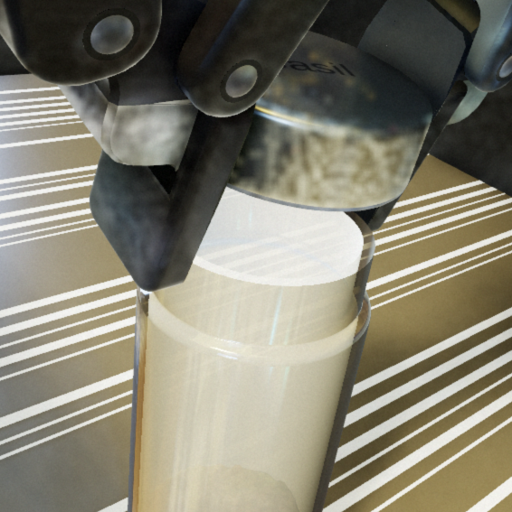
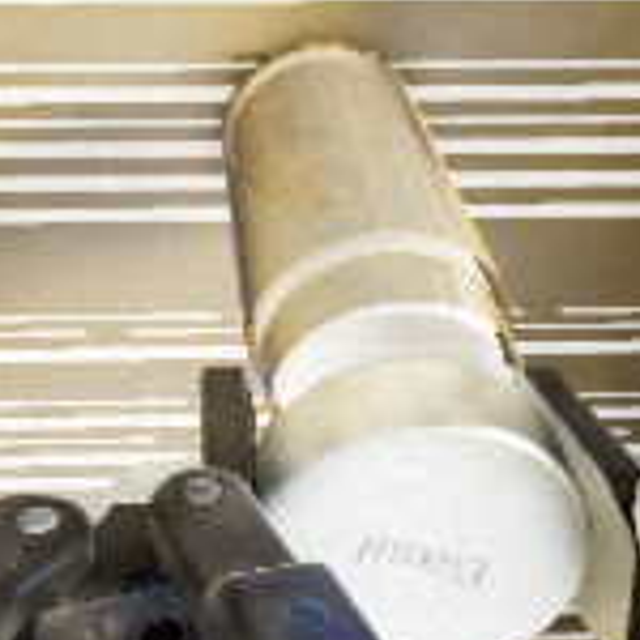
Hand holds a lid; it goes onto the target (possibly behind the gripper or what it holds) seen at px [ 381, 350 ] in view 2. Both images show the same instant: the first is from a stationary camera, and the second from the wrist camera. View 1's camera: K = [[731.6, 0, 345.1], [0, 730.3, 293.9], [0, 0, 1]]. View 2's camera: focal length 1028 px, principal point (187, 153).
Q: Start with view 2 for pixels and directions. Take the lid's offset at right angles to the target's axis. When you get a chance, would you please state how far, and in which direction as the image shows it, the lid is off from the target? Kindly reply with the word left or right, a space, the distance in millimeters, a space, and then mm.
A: left 2.4 mm
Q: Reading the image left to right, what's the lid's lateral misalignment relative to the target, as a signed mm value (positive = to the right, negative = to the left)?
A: -2.4 mm
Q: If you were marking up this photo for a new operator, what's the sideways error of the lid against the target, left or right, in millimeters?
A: Left, 2.4 mm
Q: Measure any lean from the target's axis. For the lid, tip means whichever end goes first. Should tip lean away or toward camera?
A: toward
